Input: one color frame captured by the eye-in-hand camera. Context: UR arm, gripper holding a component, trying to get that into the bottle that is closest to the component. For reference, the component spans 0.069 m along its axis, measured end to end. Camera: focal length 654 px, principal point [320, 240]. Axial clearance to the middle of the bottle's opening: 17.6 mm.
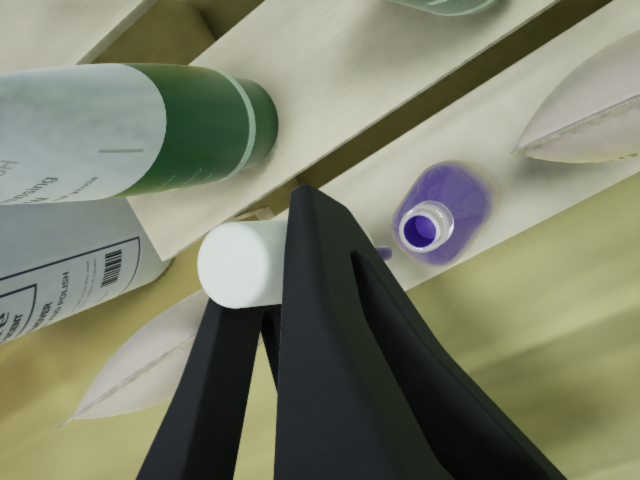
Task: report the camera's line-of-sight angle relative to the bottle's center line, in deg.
18°

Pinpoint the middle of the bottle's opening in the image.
[419, 231]

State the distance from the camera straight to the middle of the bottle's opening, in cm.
18.2 cm

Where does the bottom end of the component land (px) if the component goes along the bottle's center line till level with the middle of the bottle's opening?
[405, 239]

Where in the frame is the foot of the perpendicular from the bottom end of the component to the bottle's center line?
[402, 244]

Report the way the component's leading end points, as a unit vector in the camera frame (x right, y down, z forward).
[0.46, -0.01, 0.89]

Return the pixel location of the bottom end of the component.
[387, 253]

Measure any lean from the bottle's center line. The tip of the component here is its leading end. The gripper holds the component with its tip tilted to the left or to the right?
The tip is tilted to the right.

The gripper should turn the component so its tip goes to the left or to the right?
So the tip goes to the left.

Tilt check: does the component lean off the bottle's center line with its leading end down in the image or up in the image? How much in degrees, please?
down, 10°

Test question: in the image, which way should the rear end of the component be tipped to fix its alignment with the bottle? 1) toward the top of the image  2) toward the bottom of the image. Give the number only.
2

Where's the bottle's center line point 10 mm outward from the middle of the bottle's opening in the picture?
[410, 238]

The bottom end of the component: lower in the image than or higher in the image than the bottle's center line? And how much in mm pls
lower, 2.7 mm

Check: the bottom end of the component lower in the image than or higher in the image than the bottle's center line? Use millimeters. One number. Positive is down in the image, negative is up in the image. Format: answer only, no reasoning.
2.7

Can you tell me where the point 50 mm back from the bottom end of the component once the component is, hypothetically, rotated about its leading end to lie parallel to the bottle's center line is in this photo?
[307, 312]
